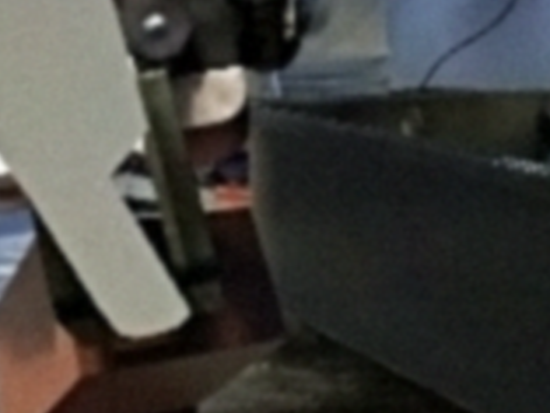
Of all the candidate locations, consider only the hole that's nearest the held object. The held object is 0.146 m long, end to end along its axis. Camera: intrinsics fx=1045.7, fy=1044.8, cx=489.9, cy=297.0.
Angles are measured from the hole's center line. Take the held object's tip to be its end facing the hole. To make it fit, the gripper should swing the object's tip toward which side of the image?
Left
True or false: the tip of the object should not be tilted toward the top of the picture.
True
